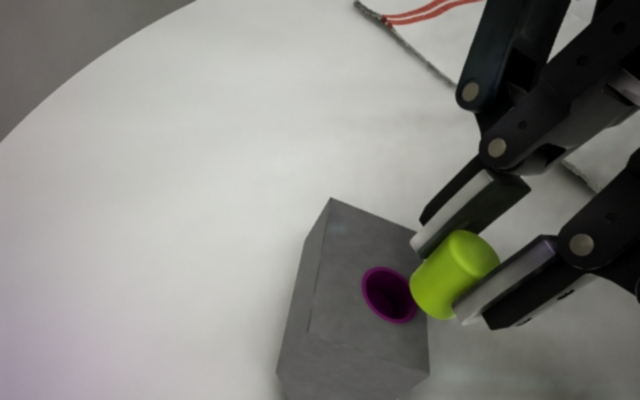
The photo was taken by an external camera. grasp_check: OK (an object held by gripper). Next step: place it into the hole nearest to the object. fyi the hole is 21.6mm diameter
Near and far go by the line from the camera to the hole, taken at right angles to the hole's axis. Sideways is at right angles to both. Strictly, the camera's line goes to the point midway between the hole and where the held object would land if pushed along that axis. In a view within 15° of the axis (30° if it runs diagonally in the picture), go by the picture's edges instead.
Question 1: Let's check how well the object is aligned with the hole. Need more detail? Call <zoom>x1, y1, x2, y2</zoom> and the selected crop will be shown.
<zoom>330, 200, 530, 400</zoom>
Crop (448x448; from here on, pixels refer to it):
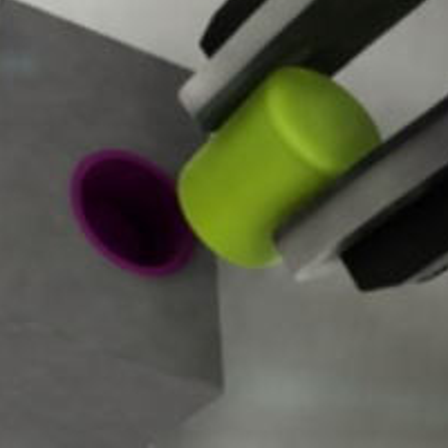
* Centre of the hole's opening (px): (134, 210)
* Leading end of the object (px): (232, 211)
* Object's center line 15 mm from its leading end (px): (290, 158)
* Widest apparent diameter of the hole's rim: 126 px
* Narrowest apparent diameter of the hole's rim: 87 px
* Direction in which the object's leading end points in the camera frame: [-0.39, 0.66, 0.65]
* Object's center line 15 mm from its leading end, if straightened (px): (289, 158)
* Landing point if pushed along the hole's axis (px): (166, 271)
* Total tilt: 1°
